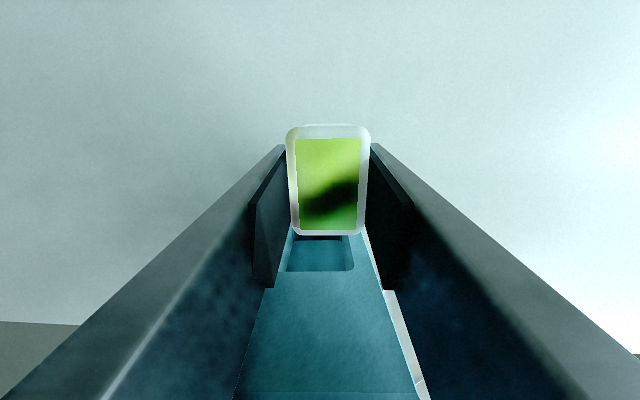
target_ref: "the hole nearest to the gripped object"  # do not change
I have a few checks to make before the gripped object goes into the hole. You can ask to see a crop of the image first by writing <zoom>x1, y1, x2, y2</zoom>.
<zoom>240, 50, 490, 300</zoom>
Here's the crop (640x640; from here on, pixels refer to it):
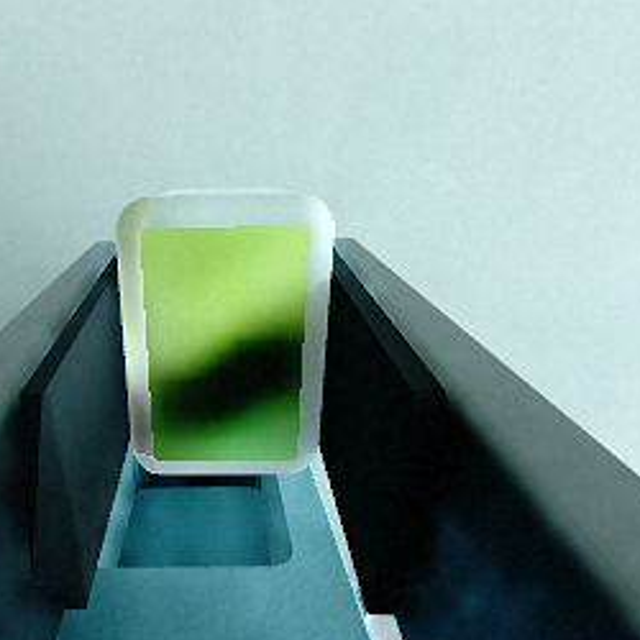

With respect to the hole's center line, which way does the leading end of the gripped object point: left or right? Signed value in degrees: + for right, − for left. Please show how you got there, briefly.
Leading end at (223, 406)
30 mm back along its center line: (222, 265)
If it were straight, that would be at (222, 264)
The difference has a component of 0.8 px right
At about 5.15 px/mm, that's 0.8 / 5.15 = 0.2 mm
Its rear end leans asin(0.2 / 30) = 0° that way
=> 0

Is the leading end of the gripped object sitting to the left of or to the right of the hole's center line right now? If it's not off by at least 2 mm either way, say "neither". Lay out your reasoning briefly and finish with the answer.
Leading end at (223, 406), hole at (190, 463)
Gap along the axis ≈ 10.3 mm
Pushed straight in, it lands at (224, 449)
Its miss has a component of 34.2 px right
Scale that way ≈ 4.61 px/mm
Offset = 34.2 / 4.61 = 7.4 mm
=> right

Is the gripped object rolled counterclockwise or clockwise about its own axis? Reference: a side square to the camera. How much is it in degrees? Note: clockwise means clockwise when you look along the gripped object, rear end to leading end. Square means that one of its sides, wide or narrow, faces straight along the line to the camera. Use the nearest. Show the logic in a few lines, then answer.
Across its leading end, its midline runs from (159, 407) to (287, 406)
Square to the camera, that would run from (159, 406) to (288, 406)
So it's rolled about 0°
=> 0°

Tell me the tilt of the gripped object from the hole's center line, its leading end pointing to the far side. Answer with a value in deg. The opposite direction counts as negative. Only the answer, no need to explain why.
1

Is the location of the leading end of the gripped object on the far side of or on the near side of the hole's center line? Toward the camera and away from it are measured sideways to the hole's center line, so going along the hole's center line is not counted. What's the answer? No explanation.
far side

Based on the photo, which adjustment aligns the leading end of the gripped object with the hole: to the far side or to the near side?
near side
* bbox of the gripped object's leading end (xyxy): [140, 361, 310, 480]
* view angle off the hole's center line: 61°
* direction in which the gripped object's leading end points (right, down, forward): [0.02, 0.93, 0.37]
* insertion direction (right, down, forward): [0.02, 0.94, 0.35]
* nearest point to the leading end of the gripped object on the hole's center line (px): (188, 418)
